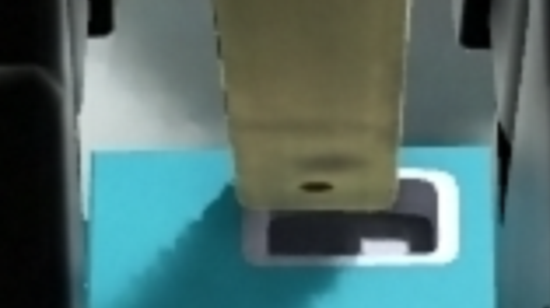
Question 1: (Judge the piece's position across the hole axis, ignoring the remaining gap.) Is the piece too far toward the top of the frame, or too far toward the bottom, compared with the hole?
Too far toward the top
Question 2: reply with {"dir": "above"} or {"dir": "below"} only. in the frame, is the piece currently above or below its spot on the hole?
{"dir": "above"}
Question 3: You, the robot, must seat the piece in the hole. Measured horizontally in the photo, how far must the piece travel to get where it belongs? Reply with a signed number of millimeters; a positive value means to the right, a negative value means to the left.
+4.7 mm
